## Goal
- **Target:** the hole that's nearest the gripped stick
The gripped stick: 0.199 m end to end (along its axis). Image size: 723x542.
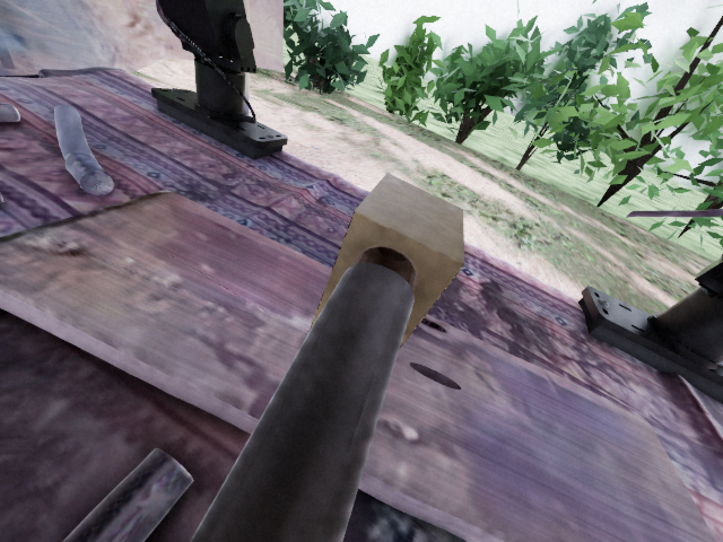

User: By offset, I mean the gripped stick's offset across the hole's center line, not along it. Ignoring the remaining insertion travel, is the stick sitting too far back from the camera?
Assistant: No.
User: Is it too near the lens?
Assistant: Yes
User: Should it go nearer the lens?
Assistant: No
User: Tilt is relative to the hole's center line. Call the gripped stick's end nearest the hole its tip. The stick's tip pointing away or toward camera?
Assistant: toward
